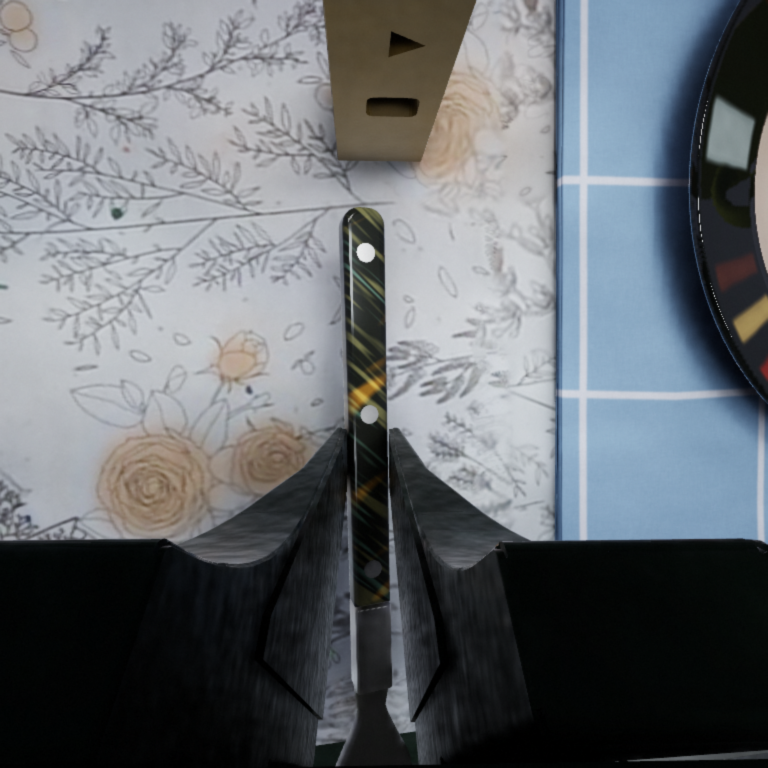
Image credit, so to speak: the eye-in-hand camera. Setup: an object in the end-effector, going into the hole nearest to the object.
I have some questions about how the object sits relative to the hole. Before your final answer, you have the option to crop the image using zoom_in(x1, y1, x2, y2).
zoom_in(160, 0, 560, 400)
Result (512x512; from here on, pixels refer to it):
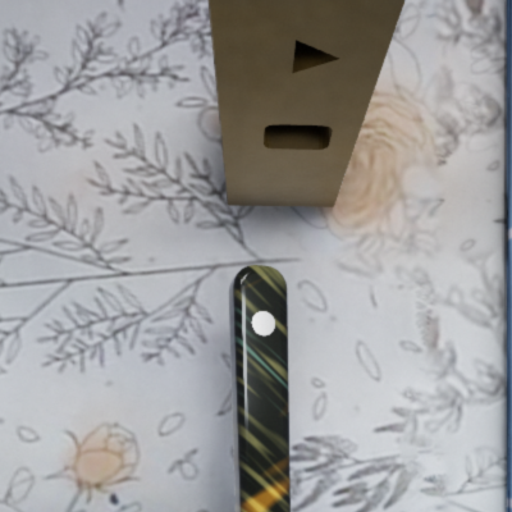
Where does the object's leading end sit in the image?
(257, 268)
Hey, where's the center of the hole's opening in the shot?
(297, 137)
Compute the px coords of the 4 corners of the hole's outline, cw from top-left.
(264, 124), (333, 125), (327, 149), (263, 148)
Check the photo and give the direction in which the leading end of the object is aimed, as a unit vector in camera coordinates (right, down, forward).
[-0.02, -1.00, -0.07]
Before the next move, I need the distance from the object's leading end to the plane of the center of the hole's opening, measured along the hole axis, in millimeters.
28
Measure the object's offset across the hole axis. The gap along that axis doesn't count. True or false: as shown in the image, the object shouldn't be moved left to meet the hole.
True
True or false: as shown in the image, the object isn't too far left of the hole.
False
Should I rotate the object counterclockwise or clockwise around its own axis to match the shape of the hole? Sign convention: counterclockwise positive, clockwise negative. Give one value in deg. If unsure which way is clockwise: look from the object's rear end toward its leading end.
14
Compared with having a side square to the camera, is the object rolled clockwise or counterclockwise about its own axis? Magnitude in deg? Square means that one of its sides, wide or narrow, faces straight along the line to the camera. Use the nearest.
15° clockwise
